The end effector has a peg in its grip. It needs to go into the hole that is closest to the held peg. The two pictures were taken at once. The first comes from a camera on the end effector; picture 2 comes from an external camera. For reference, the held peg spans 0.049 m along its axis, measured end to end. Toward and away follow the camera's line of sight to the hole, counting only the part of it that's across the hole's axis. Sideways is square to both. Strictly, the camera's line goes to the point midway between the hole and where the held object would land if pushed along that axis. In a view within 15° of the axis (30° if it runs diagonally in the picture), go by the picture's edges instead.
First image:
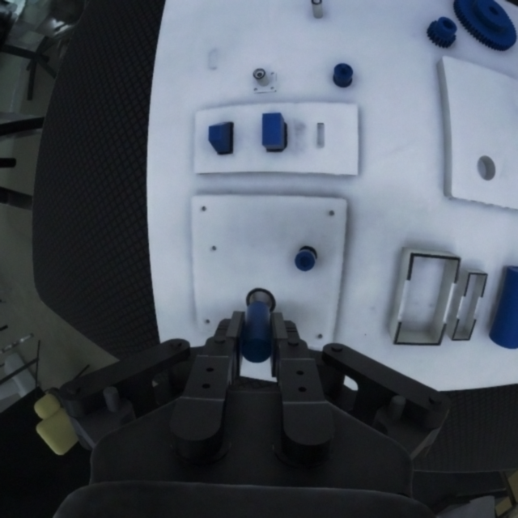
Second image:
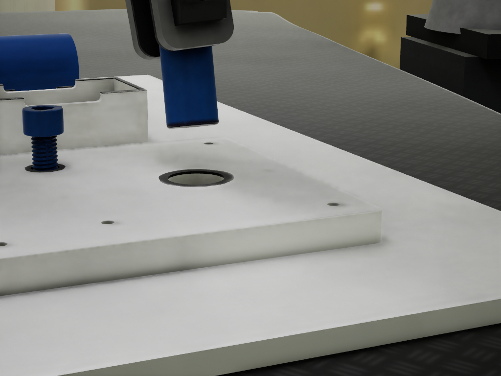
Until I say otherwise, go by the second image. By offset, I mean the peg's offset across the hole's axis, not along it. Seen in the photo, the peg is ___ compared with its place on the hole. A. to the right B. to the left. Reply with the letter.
B
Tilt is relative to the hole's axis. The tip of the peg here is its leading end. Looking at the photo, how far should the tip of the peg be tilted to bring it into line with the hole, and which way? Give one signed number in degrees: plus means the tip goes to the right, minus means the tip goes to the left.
-4°
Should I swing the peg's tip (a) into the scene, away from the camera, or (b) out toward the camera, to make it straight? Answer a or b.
a
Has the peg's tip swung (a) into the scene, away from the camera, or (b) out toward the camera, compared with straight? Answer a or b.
b
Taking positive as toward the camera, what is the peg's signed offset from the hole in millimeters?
-1.9 mm
